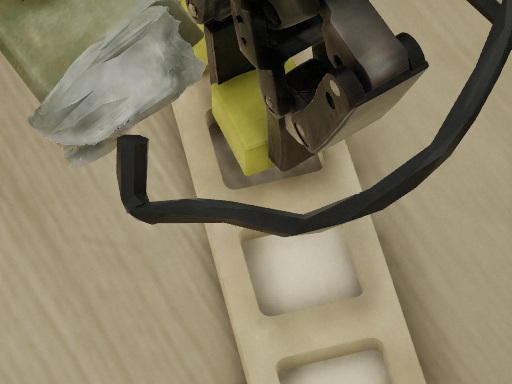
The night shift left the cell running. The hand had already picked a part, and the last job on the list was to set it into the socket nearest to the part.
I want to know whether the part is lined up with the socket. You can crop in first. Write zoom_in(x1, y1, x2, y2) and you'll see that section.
zoom_in(160, 10, 380, 230)
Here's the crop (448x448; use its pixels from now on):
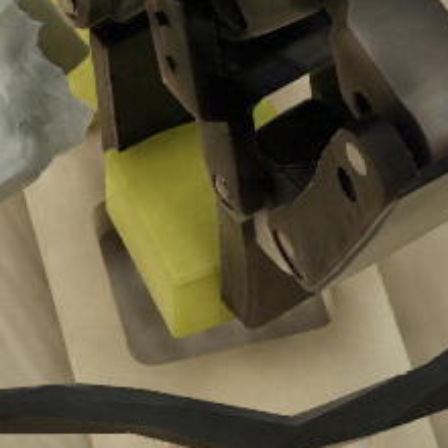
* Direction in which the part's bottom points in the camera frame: [0.00, 0.57, 0.82]
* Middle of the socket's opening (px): (212, 262)
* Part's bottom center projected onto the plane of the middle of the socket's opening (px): (222, 257)
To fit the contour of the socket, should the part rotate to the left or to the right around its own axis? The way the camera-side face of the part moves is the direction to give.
Left
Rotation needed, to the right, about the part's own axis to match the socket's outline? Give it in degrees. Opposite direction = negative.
-10
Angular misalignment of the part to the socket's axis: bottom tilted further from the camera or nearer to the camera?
Nearer
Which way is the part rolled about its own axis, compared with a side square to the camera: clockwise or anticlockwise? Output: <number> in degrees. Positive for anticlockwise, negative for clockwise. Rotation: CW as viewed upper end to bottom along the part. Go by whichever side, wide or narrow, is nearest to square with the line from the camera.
24
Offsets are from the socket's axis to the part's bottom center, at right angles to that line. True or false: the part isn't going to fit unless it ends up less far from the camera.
True
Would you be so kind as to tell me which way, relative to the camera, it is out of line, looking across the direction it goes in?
Away from the camera
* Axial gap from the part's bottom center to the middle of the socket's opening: 3.2 mm
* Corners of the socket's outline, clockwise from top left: (87, 203), (288, 158), (341, 323), (134, 370)
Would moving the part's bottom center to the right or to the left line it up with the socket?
Left
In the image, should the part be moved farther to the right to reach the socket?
No
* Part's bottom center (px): (221, 246)
